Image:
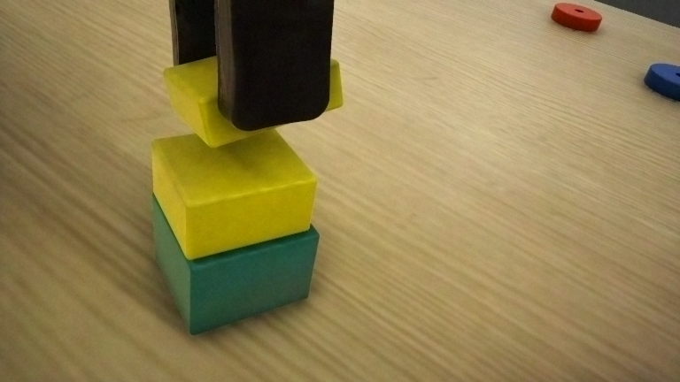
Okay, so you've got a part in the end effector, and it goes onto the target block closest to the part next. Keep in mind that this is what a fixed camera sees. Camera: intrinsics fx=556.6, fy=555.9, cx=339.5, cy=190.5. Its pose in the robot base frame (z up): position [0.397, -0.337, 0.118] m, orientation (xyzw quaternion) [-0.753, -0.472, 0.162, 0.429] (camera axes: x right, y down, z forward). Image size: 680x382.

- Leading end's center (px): (256, 110)
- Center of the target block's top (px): (234, 157)
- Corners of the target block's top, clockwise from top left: (149, 137), (271, 120), (320, 178), (187, 205)
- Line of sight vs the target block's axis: 56°
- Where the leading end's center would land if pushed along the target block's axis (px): (252, 153)

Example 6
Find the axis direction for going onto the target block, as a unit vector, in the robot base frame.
[0.00, 0.00, -1.00]

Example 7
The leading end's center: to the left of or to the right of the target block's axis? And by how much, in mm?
Right, 4 mm

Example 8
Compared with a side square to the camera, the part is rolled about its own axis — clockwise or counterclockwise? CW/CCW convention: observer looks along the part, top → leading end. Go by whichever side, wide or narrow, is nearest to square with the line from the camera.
Counterclockwise

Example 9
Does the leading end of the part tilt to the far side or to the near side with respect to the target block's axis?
Near side

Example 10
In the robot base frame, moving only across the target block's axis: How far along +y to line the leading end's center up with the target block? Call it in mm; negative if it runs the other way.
-5

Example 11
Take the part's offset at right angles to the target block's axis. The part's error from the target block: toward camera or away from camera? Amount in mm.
Away from camera, 2 mm.

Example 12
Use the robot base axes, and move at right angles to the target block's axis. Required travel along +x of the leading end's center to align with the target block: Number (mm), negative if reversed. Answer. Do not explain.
0

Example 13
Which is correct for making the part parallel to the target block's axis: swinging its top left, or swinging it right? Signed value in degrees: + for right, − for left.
+15

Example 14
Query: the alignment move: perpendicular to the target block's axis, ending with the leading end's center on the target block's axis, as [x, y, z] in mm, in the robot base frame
[0.4, -5.0, 0.0]
